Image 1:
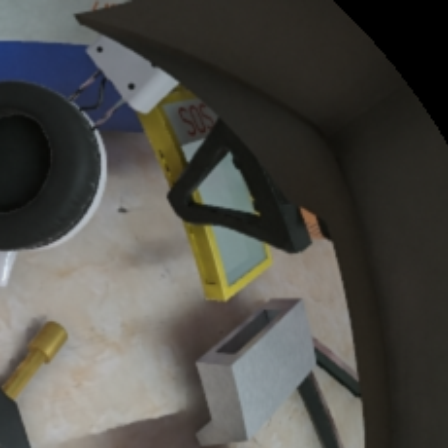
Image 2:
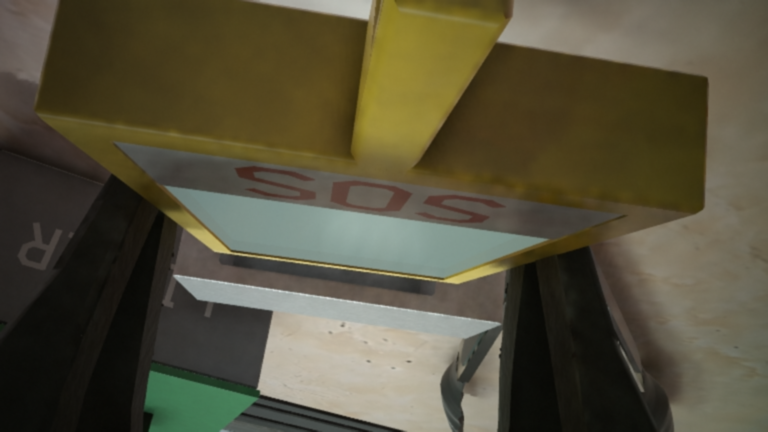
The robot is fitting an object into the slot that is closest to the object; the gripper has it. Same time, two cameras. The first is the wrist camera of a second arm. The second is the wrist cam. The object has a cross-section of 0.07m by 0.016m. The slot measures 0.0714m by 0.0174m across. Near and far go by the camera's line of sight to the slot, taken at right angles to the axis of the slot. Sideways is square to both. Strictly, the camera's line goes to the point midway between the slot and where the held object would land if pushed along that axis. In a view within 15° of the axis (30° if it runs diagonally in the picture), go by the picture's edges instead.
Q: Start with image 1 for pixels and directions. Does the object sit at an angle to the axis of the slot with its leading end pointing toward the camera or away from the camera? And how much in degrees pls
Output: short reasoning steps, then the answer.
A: If it were straight, the object would be seen about 76° from end-on
It's seen about 72° from end-on
Its back end leans 76 - 72 = 4° toward the camera, so its leading end points away from the camera
So: away, 4°

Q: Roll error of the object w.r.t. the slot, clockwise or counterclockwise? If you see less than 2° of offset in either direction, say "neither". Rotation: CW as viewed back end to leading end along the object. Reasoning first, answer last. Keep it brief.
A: Across its leading end, its midline runs from (232, 280) to (251, 281)
Matched to the slot, that would run from (232, 279) to (251, 281)
So it's rolled about 1° counterclockwise
So: neither

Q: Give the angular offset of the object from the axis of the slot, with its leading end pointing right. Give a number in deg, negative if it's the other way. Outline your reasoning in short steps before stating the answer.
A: Leading end at (241, 280)
50 mm back along its center line: (219, 203)
If it were straight, that would be at (212, 204)
The difference has a component of 6.9 px right
At about 1.49 px/mm, that's 6.9 / 1.49 = 4.6 mm
Its back end leans asin(4.6 / 50) = 5° that way, so its leading end points left
So: -5

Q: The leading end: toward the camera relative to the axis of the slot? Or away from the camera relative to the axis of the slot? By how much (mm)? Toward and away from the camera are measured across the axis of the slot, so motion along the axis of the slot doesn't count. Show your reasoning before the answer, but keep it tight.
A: Image 1: leading end at (241, 280), slot at (251, 329)
Image 2: leading end at (341, 240), slot at (331, 254)
Let g be the gap along the axis, d the offset away from image 1's camera, and s the offset to the right in image 1
s ≈ 3.5 mm
In image 1 it looks 30.9 mm out along the axis: 0.94 g + 0.34 d = 30.9
In image 2 it looks 2.0 mm across the axis (right is positive): 0.78 d + 0.62 s = 2.0
Solving: g = 33.0 mm, d = -0.2 mm
So: toward, 0.2 mm
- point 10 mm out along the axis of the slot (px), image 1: (247, 315)
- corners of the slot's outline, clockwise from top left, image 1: (214, 352), (264, 309), (283, 309), (235, 354)
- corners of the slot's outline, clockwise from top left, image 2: (228, 212), (439, 245), (434, 296), (218, 263)
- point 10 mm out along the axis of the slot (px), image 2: (333, 247)
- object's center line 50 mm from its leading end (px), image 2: (352, 209)
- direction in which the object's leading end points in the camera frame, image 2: [-0.11, 0.16, 0.98]
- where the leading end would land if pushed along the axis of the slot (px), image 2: (336, 264)
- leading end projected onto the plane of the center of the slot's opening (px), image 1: (256, 328)

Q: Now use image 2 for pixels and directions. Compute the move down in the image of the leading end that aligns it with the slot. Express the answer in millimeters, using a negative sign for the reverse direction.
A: -3.1

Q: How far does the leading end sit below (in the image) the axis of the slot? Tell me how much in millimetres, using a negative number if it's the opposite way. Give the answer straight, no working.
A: +3.1
